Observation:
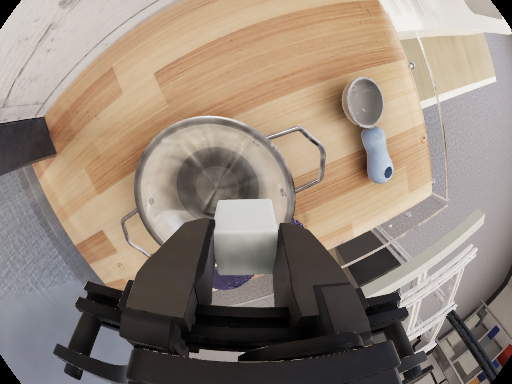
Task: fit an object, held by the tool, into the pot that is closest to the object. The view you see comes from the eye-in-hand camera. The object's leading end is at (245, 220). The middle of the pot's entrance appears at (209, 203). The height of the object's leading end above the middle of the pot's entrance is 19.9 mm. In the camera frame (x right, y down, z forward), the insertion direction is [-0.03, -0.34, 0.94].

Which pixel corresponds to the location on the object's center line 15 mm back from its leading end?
(245, 241)
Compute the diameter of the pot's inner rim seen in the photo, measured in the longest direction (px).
153
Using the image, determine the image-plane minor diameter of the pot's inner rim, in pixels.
139
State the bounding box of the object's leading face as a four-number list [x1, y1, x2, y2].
[217, 197, 271, 240]
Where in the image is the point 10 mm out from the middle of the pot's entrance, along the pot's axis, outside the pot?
(206, 211)
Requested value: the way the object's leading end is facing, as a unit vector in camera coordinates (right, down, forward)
[-0.04, -0.47, 0.88]
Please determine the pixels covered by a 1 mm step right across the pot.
1.7
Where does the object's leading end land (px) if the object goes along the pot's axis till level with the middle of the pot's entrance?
(245, 203)
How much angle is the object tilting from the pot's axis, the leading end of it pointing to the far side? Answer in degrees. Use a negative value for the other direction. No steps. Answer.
-7
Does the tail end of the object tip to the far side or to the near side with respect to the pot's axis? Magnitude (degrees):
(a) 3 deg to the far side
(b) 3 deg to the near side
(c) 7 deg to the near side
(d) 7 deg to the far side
d
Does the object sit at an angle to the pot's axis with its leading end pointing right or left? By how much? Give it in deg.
3 deg left
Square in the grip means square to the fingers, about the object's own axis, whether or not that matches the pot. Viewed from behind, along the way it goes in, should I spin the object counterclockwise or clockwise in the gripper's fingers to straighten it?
clockwise
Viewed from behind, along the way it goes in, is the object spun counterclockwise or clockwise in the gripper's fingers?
counterclockwise
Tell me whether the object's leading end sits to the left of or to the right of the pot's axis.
right
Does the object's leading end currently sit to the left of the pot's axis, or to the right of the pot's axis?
right
